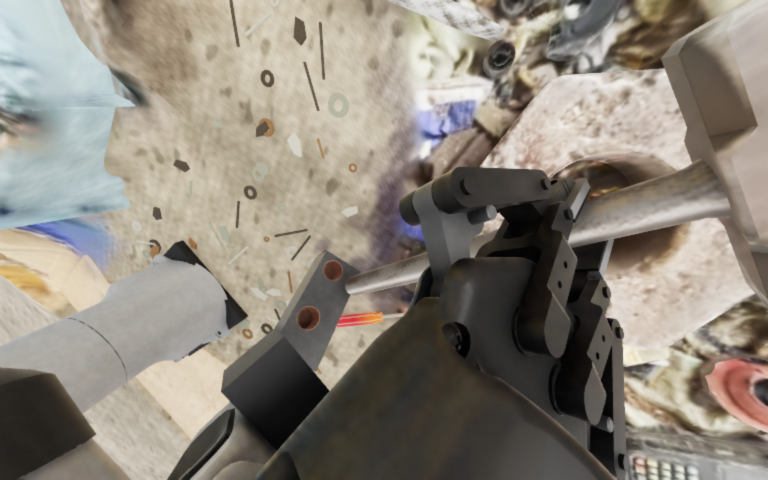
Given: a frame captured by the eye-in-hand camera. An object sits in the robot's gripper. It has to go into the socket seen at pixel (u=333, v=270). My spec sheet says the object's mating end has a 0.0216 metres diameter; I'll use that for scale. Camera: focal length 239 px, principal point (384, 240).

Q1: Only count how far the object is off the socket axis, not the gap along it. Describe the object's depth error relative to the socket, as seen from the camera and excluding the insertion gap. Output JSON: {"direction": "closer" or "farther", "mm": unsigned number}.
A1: {"direction": "farther", "mm": 9.5}

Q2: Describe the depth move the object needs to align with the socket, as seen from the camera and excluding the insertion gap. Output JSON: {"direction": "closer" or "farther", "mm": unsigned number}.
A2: {"direction": "closer", "mm": 9.5}

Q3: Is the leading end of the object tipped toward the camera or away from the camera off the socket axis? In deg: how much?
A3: toward, 8.1 degrees

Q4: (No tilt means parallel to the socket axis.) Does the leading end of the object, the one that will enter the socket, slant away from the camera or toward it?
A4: toward

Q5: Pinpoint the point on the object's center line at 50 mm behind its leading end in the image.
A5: (380, 278)

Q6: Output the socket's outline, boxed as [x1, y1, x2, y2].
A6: [323, 260, 342, 280]

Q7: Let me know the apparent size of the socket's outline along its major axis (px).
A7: 19 px

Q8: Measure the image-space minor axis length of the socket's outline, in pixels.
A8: 18 px

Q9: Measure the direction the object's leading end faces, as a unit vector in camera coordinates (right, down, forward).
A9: [-0.65, 0.29, 0.70]

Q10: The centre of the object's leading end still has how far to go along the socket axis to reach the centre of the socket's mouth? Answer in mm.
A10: Hard to tell at this size: roughly 0 to 30 mm. A closer look would settle it.

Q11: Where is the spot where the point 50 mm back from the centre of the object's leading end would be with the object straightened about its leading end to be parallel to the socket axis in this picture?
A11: (374, 279)

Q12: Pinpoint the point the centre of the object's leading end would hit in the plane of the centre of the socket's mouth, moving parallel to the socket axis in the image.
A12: (347, 287)
